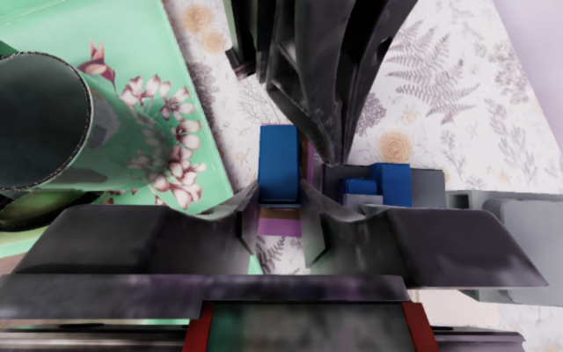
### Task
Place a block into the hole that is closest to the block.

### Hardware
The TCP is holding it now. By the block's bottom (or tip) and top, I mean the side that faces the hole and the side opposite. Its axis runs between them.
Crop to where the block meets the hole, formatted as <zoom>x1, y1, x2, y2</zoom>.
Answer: <zoom>190, 80, 340, 230</zoom>
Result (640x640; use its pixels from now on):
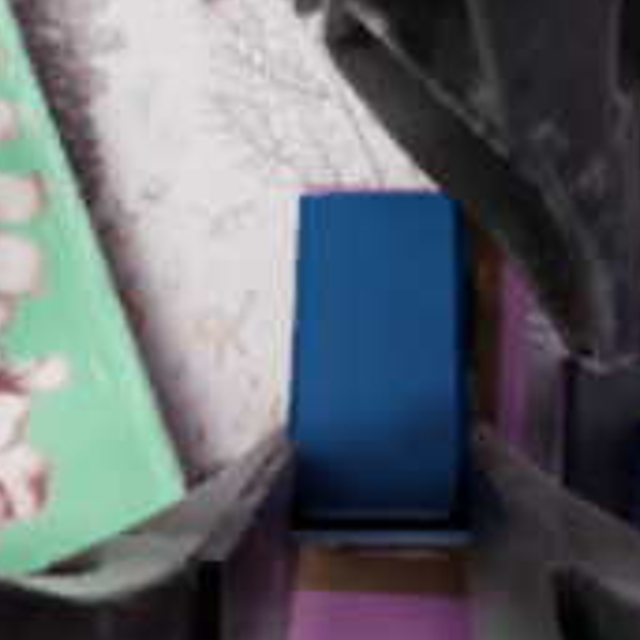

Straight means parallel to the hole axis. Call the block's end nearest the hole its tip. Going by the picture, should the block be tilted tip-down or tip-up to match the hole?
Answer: tip-up

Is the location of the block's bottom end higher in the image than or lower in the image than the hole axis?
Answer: higher

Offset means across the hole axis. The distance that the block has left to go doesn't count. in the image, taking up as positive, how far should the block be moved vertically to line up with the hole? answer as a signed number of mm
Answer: -1.5 mm

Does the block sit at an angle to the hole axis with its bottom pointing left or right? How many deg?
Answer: right, 1°

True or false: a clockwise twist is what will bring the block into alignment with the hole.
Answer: True

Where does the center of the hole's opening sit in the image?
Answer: (400, 399)

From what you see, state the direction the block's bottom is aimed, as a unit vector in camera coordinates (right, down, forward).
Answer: [0.02, 0.29, 0.96]

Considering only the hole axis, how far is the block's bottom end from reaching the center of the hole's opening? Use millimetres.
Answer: Unclear from nearly end-on: roughly 3 to 20 mm. A look from the side would settle it.

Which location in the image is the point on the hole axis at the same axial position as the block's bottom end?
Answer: (401, 393)

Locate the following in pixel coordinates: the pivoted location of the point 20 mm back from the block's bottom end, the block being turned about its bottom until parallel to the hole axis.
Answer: (381, 369)

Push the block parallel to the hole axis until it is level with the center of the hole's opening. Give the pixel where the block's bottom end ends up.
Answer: (383, 392)
